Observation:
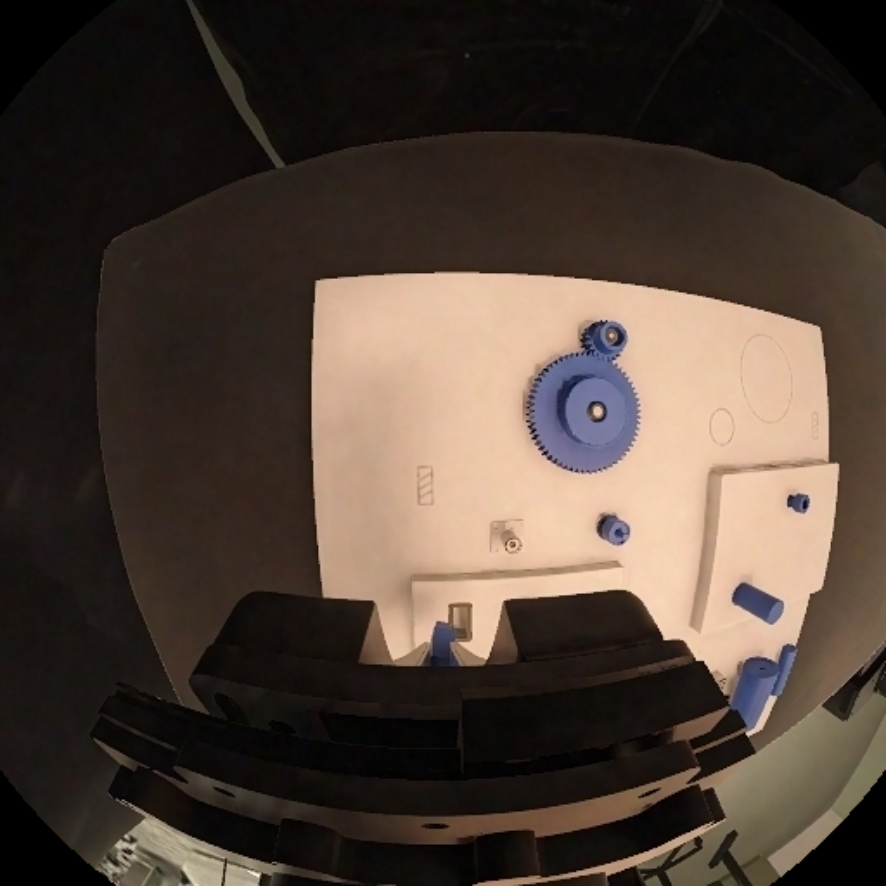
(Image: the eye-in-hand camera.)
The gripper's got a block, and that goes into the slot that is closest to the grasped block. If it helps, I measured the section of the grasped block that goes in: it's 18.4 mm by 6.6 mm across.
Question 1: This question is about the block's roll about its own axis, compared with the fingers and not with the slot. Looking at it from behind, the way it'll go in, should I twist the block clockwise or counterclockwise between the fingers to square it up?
counterclockwise

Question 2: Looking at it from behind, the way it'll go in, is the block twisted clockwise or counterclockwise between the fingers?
clockwise

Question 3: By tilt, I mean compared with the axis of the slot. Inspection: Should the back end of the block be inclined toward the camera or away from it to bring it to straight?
The back end should be inclined 4° away from the camera.

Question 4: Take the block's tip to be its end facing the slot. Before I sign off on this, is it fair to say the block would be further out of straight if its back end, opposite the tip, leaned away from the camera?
No

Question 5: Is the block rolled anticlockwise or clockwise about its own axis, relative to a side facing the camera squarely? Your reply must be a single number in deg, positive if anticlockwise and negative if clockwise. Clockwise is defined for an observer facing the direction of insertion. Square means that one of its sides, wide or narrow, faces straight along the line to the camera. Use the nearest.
-14

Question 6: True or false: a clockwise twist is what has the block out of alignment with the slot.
True

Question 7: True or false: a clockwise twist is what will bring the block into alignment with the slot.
False

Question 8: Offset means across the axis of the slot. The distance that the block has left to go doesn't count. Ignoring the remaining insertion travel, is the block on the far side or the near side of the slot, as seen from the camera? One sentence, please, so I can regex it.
It is on the near side.

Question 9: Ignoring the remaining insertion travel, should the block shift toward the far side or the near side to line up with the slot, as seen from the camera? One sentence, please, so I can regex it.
It should shift toward the far side.

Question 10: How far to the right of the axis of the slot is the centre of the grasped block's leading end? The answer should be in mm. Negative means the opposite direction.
-11

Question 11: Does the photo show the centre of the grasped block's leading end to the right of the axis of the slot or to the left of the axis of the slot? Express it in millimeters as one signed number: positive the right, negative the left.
-11
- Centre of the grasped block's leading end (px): (439, 638)
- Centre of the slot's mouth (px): (460, 622)
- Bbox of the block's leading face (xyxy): [428, 620, 450, 656]
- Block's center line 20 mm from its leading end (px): (439, 660)
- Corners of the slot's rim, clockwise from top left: (453, 607), (467, 606), (467, 637), (453, 638)
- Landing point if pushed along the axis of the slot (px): (438, 613)
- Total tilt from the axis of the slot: 4°
